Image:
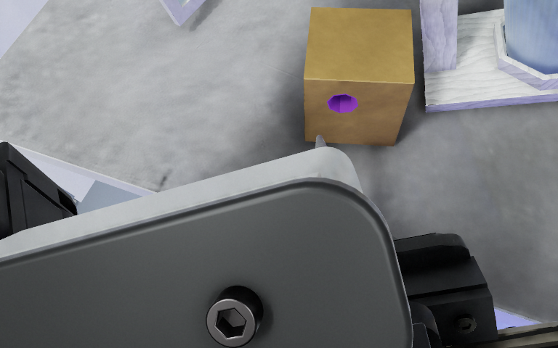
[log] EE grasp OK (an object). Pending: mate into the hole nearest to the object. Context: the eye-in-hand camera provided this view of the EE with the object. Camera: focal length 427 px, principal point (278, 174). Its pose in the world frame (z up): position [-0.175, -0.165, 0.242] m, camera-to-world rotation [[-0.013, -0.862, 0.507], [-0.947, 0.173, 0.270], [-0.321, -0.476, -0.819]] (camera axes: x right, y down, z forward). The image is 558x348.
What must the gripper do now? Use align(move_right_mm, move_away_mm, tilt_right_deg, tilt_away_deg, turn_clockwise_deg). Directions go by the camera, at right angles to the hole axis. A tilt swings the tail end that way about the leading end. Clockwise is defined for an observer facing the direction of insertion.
align(11.6, 7.0, -12, 3, 0)
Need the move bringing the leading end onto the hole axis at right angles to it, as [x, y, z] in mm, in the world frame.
[-1.2, -9.3, -9.8]
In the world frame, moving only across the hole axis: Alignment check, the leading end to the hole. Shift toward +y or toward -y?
-y
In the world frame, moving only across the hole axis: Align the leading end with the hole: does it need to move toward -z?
Yes
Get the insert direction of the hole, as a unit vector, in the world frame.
[0.99, -0.13, 0.00]
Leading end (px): (319, 135)
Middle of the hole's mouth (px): (342, 103)
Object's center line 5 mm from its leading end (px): (320, 143)
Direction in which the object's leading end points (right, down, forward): [-0.09, -0.85, 0.52]
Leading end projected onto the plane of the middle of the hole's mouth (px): (322, 94)
